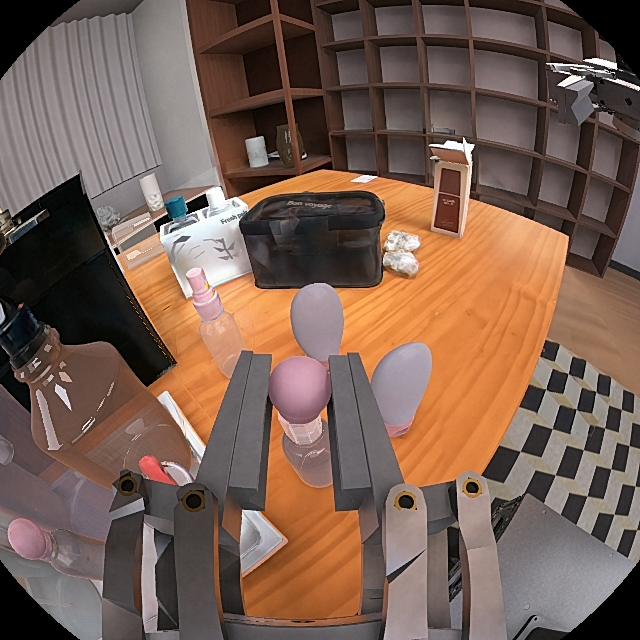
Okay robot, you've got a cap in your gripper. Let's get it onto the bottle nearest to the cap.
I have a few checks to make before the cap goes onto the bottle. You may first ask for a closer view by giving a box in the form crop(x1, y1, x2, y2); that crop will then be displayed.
crop(240, 340, 350, 450)
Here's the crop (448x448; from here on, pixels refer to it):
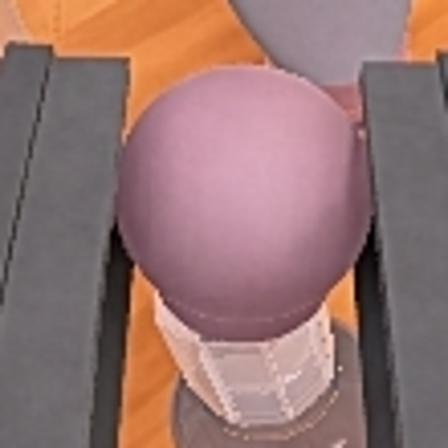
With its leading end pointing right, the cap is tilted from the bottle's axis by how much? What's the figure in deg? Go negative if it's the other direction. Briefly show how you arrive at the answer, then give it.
Leading end at (242, 267)
20 mm back along its center line: (244, 148)
If it were straight, that would be at (206, 160)
The difference has a component of 39.6 px right
At about 10.77 px/mm, that's 39.6 / 10.77 = 3.7 mm
Its upper end leans asin(3.7 / 20) = 11° that way, so its leading end points left
Answer: -11
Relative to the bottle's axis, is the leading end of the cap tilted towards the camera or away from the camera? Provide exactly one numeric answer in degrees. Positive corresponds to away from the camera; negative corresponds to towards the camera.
0
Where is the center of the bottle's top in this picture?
(232, 280)
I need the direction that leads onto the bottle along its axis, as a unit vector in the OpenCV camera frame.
[0.11, 0.73, 0.67]
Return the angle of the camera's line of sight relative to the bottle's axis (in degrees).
31°
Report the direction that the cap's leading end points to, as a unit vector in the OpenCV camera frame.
[-0.06, 0.78, 0.62]
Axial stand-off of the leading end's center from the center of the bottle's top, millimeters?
2.7 mm
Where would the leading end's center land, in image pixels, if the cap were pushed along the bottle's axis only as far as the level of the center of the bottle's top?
(247, 279)
